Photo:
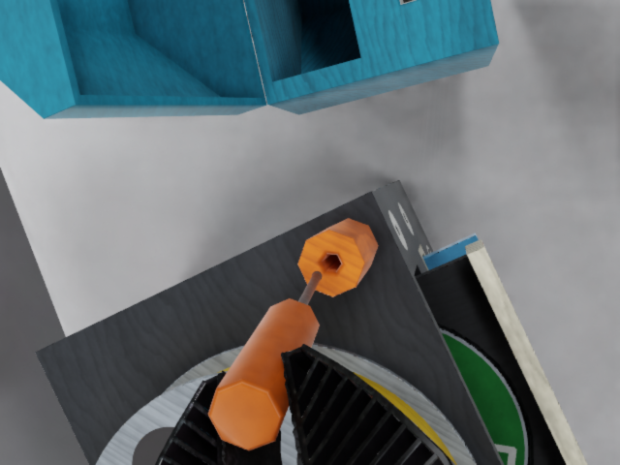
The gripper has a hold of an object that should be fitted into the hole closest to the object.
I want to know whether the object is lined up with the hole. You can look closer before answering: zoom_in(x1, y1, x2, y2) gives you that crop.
zoom_in(260, 220, 360, 320)
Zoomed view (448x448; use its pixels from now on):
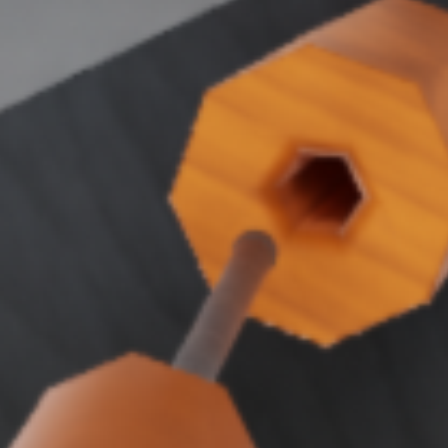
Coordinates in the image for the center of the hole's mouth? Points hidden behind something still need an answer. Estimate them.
[316, 195]
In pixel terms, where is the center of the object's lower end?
[258, 246]
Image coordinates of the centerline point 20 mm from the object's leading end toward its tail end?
[217, 325]
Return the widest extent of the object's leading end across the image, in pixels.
46
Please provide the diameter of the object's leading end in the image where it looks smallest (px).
43
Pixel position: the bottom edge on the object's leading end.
[258, 268]
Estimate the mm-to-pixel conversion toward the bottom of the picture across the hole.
12.8
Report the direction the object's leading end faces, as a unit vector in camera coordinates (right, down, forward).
[0.15, -0.21, 0.97]
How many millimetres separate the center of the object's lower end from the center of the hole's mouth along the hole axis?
Hard to tell from nearly end-on: about 0 to 16 mm. A look from the side would help.
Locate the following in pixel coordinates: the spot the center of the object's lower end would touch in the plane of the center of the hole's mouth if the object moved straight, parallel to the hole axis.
[265, 240]
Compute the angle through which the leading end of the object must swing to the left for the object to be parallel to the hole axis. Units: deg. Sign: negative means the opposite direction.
-3
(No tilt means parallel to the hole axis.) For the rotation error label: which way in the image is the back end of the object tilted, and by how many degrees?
Right, 3°
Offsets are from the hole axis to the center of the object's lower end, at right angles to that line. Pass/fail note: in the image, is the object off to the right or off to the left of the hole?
Off to the left
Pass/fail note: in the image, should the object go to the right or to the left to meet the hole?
To the right
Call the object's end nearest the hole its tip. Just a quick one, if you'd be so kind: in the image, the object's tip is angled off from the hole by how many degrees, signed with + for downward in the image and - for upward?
-6°
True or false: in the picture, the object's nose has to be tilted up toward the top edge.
False
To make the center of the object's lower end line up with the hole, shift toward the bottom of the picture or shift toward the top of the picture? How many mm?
4 mm up
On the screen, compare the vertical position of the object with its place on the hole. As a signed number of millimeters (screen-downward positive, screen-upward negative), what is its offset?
+4 mm
